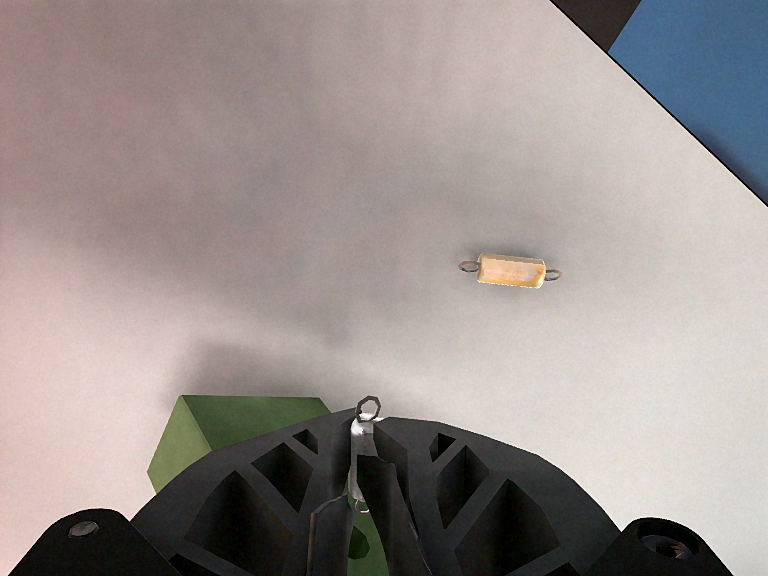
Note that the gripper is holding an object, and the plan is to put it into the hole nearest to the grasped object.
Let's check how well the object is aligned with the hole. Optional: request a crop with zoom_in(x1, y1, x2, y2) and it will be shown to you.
zoom_in(280, 326, 530, 576)
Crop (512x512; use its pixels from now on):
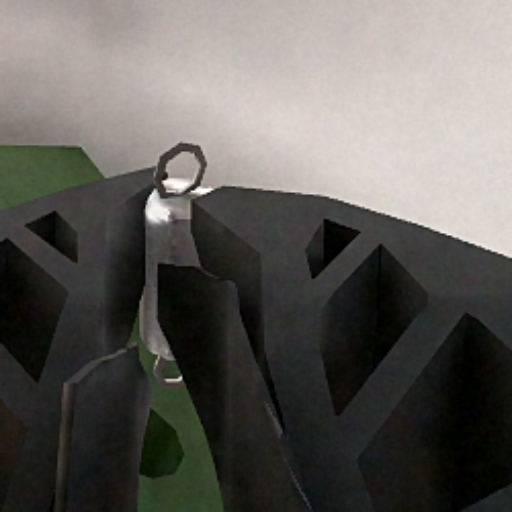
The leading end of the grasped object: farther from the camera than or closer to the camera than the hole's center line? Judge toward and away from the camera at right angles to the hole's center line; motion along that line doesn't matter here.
Farther
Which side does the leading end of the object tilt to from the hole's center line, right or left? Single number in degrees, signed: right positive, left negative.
24
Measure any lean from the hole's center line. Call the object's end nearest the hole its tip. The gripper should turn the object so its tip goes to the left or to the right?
So the tip goes to the left.
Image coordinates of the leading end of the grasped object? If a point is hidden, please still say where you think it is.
(179, 388)
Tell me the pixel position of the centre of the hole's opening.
(138, 437)
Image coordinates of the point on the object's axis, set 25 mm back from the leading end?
(180, 156)
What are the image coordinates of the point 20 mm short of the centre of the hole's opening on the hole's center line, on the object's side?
(230, 272)
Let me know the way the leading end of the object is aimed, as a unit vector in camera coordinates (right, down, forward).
[-0.01, 0.96, 0.28]
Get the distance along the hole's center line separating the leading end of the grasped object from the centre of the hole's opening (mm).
4.0 mm
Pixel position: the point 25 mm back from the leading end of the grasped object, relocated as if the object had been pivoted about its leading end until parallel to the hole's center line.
(294, 182)
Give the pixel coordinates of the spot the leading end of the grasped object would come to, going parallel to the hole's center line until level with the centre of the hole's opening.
(161, 419)
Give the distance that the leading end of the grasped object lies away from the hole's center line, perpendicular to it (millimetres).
4.4 mm
